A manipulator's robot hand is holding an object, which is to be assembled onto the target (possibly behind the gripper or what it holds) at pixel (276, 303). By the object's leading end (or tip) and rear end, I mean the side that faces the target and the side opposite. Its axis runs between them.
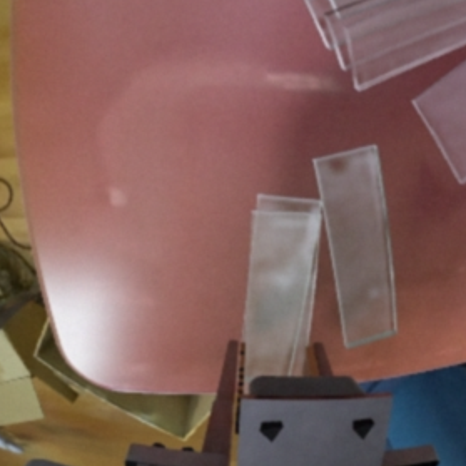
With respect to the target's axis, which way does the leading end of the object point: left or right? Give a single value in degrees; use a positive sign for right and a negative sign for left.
1
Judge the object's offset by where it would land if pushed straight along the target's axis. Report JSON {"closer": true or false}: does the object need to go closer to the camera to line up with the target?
{"closer": true}
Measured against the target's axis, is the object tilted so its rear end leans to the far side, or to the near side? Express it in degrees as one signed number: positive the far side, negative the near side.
-7
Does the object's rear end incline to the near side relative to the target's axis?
yes
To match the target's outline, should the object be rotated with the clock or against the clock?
with
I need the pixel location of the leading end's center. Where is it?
(277, 322)
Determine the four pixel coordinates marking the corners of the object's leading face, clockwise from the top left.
(251, 209), (319, 212), (296, 408), (240, 407)
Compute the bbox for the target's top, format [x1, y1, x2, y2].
[236, 195, 323, 383]
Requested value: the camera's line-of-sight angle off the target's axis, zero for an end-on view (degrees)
31
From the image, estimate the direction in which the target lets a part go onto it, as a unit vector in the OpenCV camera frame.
[0.00, -0.25, 0.97]
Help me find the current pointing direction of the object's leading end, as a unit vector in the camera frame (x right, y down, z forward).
[0.03, -0.14, 0.99]
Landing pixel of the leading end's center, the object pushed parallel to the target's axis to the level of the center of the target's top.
(275, 312)
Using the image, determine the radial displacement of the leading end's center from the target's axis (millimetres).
4.5
